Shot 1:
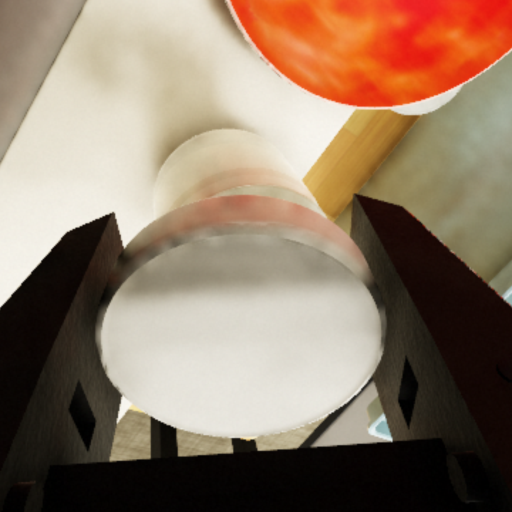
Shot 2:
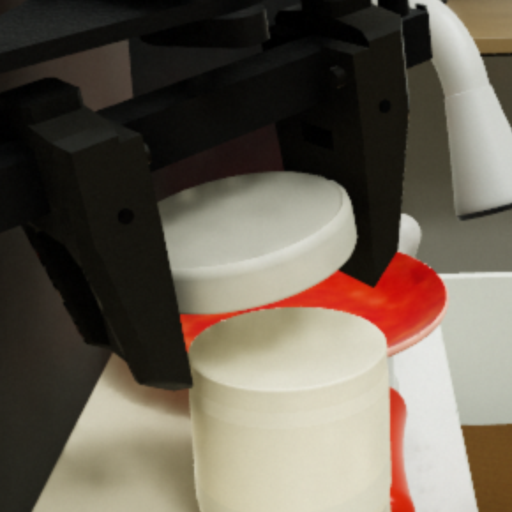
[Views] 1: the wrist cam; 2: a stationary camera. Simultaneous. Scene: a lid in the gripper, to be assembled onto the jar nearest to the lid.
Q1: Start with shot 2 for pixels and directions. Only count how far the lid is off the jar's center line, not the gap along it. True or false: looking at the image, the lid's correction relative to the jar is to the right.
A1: True
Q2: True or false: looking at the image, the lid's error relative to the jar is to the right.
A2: False
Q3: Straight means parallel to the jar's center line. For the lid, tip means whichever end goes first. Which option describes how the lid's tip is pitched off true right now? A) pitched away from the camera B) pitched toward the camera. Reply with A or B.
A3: A
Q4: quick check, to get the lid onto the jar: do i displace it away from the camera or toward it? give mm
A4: toward the camera, 2 mm
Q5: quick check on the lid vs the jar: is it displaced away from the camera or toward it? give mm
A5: away from the camera, 2 mm
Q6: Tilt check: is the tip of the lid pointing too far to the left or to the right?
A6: right
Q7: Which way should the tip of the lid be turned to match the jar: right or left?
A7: Left
